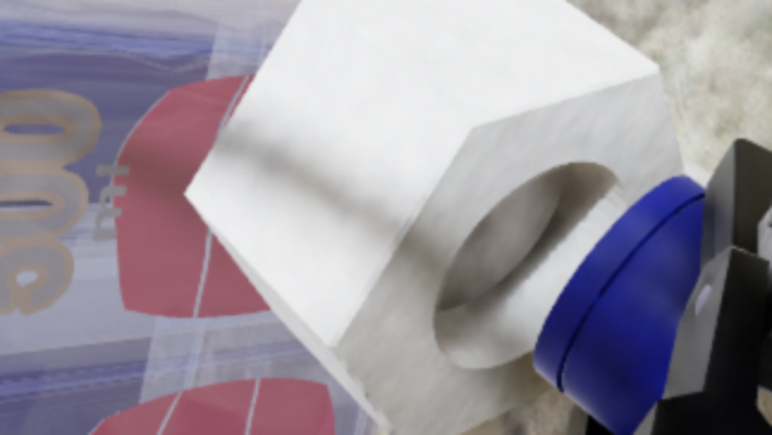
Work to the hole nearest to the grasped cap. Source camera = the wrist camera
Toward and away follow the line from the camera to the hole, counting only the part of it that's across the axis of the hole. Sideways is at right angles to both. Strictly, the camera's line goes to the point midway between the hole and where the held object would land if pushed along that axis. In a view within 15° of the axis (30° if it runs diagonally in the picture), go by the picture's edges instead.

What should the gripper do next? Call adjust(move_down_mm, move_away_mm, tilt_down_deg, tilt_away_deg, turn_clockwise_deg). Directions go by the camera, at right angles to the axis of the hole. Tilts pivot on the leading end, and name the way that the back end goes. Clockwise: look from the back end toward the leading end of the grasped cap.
adjust(6.2, 4.2, 2, -14, 0)

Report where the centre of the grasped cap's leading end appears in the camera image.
[616, 275]

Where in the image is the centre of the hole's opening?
[534, 267]

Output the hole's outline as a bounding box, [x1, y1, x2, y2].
[433, 161, 625, 368]

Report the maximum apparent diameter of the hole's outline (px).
249 px

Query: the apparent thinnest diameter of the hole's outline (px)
132 px

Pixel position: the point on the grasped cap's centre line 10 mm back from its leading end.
[676, 322]

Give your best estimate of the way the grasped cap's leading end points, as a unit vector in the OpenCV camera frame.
[-0.77, -0.56, 0.30]

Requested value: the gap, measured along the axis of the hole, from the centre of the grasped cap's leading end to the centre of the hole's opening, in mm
13.0 mm

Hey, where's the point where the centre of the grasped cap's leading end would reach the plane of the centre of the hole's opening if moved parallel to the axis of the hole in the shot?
[551, 221]
